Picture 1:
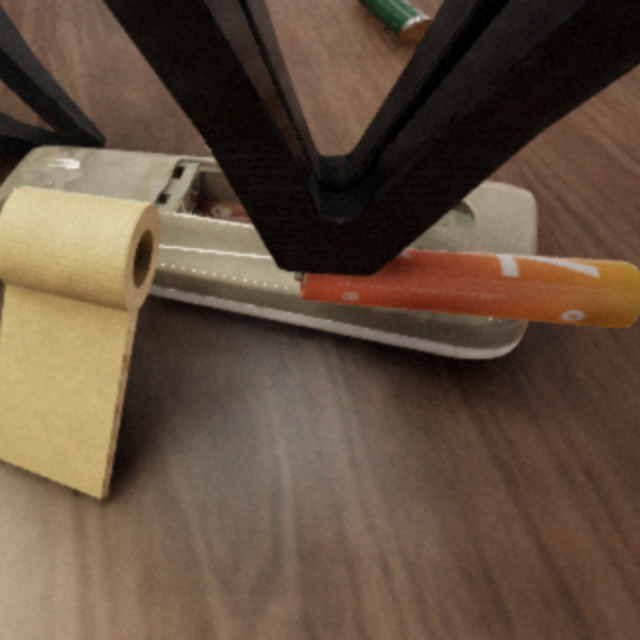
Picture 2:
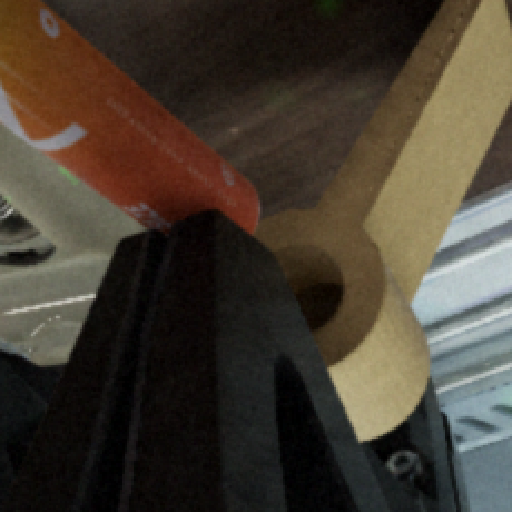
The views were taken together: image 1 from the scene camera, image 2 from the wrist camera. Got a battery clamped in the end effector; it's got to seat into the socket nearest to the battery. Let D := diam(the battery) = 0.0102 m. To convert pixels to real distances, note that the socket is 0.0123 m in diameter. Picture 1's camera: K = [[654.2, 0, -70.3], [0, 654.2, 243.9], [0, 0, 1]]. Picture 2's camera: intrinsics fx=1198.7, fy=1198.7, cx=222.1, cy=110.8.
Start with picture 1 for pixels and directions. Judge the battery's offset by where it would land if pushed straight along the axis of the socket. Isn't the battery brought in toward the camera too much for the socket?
Yes
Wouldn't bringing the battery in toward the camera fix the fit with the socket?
No
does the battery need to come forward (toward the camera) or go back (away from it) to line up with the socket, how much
back, 2.5 mm
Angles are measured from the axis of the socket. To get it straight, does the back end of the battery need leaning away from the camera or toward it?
Toward the camera
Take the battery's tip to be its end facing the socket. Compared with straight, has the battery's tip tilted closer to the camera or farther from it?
Closer to the camera.
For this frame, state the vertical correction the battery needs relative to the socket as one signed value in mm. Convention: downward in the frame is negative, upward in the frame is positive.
-2.8 mm
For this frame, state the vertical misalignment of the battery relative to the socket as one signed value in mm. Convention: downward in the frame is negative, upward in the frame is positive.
+2.8 mm
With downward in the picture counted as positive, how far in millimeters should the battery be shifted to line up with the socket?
+2.8 mm
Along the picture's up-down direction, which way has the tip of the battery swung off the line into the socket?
Downward
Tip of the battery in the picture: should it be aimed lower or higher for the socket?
higher
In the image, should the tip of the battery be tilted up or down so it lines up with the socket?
up
